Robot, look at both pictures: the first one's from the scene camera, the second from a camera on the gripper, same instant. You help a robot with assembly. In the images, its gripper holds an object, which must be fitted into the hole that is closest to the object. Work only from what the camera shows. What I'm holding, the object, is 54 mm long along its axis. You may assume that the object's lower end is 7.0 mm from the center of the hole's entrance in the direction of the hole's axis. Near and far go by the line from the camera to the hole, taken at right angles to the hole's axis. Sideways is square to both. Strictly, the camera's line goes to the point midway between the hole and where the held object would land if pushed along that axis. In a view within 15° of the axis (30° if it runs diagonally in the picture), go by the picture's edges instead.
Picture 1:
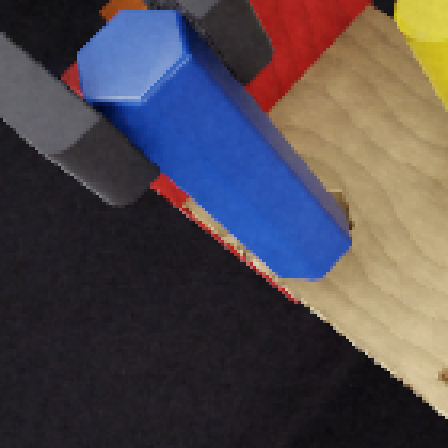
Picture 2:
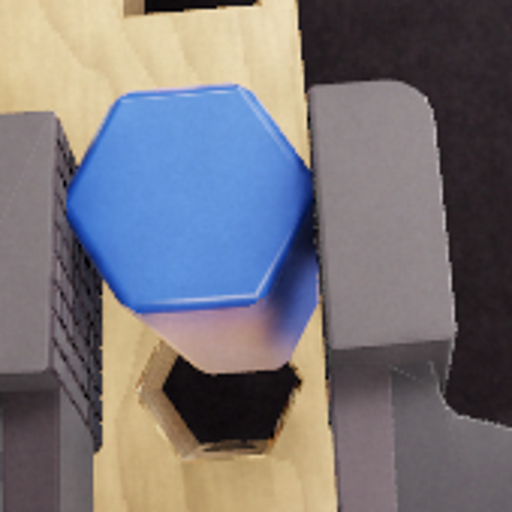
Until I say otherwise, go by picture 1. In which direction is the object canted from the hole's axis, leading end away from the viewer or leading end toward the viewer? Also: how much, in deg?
Away, 4°
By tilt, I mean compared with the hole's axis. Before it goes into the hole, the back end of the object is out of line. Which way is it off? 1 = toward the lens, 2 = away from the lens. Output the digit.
1
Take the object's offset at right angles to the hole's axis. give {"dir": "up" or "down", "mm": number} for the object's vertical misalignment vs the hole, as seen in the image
{"dir": "down", "mm": 2.0}
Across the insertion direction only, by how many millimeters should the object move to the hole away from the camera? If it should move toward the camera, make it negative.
+9.1 mm
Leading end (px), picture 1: (311, 242)
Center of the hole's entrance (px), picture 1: (309, 226)
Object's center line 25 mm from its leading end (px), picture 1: (243, 171)
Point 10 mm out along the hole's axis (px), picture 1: (283, 200)
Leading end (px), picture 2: (238, 300)
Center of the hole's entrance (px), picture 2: (220, 386)
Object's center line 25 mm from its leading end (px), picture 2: (220, 263)
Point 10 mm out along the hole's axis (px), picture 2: (215, 388)
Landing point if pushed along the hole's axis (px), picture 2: (241, 304)
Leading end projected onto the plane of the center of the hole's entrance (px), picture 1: (329, 260)
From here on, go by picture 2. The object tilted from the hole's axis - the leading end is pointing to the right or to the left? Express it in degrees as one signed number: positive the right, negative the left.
2
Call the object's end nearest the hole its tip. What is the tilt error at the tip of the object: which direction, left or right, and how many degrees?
Right, 2°
